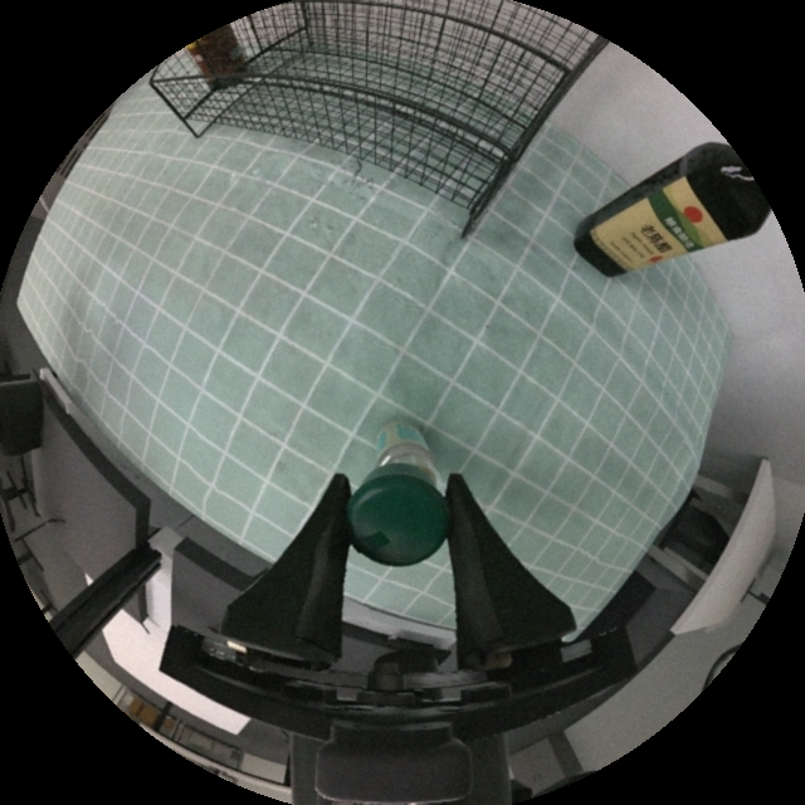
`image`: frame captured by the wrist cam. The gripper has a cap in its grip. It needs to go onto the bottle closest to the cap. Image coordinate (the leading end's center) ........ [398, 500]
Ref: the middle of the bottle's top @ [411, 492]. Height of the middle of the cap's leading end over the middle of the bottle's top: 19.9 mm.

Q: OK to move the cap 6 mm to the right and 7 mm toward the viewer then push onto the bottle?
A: No. That move goes the wrong way. Tilt the cap's tail end 5° to the right and 2° away from the viewer, pivoting on its leading end. Shift the cap 6 mm to the right and 7 mm away from the viewer. Then slide it straight on.
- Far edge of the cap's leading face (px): [404, 533]
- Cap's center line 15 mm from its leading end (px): [396, 517]
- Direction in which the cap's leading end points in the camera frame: [0.02, -0.09, 1.00]
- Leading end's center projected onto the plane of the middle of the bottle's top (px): [396, 482]
